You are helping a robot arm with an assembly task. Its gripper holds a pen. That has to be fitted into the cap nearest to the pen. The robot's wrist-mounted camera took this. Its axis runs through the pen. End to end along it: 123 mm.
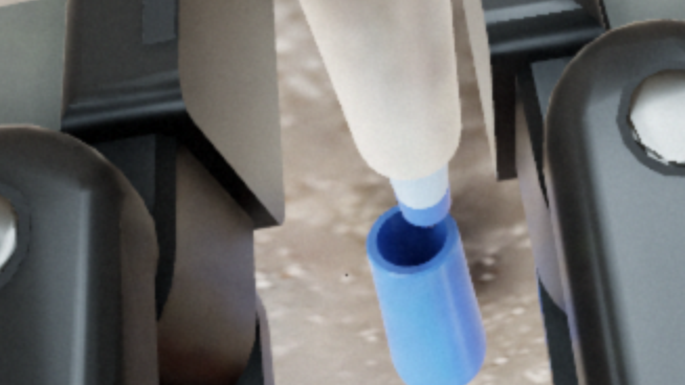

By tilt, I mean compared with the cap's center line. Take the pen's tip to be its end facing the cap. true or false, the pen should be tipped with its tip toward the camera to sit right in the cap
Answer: true

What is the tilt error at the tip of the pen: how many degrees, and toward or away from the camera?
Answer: 13° away from the camera

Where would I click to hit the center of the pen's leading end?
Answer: (430, 222)

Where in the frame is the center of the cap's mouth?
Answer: (411, 236)

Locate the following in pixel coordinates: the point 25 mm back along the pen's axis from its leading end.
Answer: (411, 143)

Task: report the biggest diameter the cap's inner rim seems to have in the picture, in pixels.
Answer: 73 px

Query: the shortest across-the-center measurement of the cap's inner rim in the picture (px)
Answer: 57 px

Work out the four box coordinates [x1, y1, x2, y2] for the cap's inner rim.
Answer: [376, 207, 446, 266]

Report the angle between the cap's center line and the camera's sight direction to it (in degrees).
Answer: 38 degrees

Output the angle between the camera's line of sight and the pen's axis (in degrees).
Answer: 25 degrees

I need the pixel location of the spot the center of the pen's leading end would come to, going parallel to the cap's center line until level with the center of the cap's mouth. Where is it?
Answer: (432, 231)
